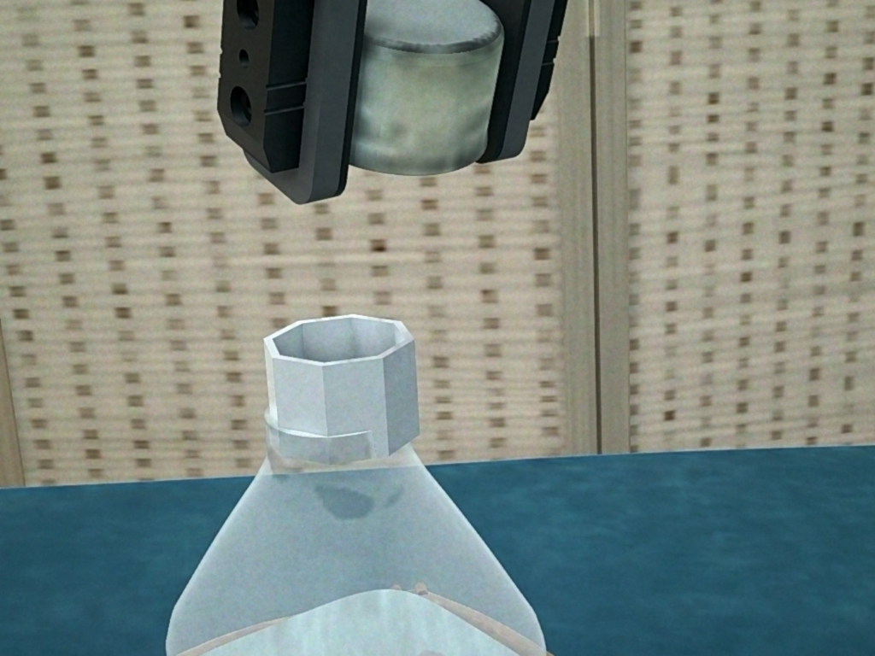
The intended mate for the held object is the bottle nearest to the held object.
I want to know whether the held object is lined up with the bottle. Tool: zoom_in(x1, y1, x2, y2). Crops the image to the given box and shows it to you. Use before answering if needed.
zoom_in(220, 0, 750, 530)
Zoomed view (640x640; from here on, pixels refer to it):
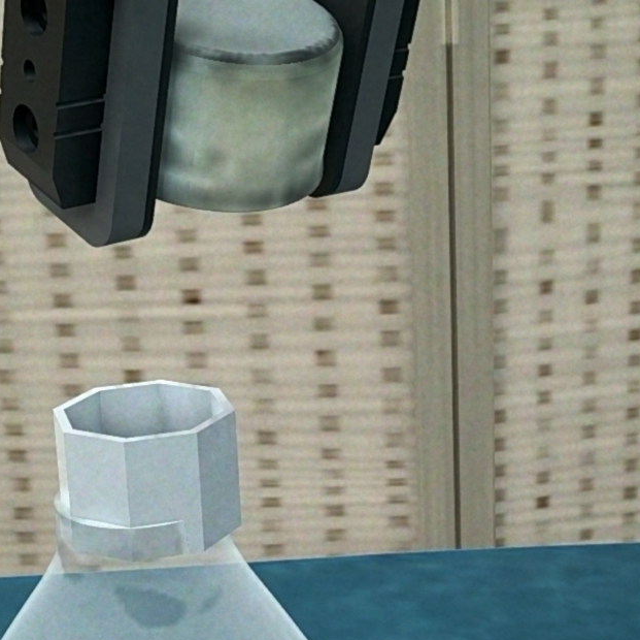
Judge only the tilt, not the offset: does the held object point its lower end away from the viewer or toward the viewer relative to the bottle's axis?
away
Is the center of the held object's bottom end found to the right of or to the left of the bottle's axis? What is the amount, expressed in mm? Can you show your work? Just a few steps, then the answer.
Lower end at [206, 156], bottle at [143, 409]
Gap along the axis ≈ 35.2 mm
Pushed straight on, it lands at [221, 396]
Its miss has a component of 78.6 px to the right
Scale that way ≈ 6.97 px/mm
Offset = 78.6 / 6.97 = 11.3 mm
Answer: right, 11.3 mm
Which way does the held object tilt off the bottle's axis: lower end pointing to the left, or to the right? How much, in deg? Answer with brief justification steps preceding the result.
Lower end at [206, 156]
20 mm back along its center line: [226, 20]
If it were straight, that would be at [197, 9]
The difference has a component of 27.2 px to the right
At about 7.48 px/mm, that's 27.2 / 7.48 = 3.6 mm
Its top leans asin(3.6 / 20) = 10° that way, so its lower end points to the left
Answer: left, 10 degrees
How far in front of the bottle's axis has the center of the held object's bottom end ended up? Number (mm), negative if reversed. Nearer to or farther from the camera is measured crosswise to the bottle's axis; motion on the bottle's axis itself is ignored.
-3.1
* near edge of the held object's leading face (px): [206, 212]
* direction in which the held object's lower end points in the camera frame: [-0.15, 0.82, 0.55]
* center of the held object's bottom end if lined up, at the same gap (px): [125, 165]
